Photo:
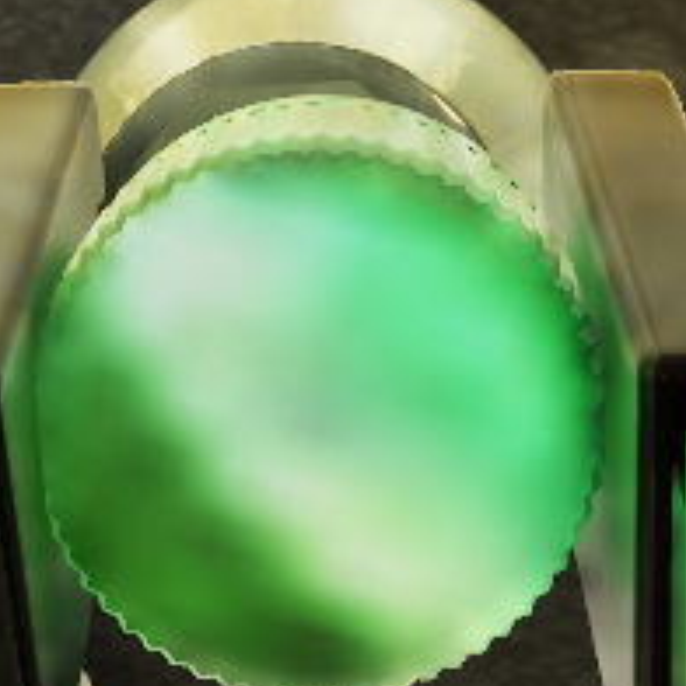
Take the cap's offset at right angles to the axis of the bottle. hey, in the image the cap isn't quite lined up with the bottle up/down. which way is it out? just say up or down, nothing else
down

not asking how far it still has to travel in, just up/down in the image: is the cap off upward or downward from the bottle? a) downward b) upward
a

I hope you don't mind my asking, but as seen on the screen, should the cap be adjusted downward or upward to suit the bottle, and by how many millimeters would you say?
Upward, 3.7 mm

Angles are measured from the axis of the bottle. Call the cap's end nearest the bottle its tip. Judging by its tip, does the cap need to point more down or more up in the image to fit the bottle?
down

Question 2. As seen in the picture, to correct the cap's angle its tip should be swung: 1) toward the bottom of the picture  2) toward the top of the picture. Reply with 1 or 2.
1

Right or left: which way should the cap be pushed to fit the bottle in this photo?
It should be pushed to the left.

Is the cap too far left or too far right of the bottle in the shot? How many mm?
Right, 1.9 mm

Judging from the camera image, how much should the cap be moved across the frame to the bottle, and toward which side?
1.9 mm toward the left
